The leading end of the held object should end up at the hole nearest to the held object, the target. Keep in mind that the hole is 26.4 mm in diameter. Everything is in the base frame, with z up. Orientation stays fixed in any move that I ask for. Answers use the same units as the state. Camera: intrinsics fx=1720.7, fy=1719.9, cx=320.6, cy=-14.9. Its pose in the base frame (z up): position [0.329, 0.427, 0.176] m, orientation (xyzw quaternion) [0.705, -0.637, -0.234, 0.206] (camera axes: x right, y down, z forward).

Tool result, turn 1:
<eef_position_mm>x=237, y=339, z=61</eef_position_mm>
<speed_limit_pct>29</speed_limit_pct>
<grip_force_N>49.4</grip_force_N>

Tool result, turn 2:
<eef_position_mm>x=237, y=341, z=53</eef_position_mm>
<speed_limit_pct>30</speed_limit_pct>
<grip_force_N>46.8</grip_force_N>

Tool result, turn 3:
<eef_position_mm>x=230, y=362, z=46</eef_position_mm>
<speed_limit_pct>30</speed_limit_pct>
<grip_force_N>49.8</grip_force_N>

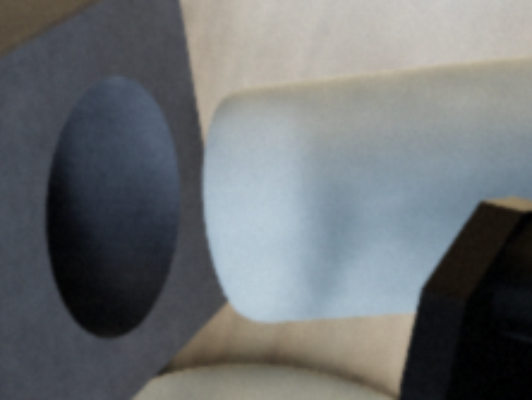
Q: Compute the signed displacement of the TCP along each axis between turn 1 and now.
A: x=-7, y=23, z=-15

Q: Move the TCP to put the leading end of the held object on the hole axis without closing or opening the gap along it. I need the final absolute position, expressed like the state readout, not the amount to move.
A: x=235, y=365, z=52
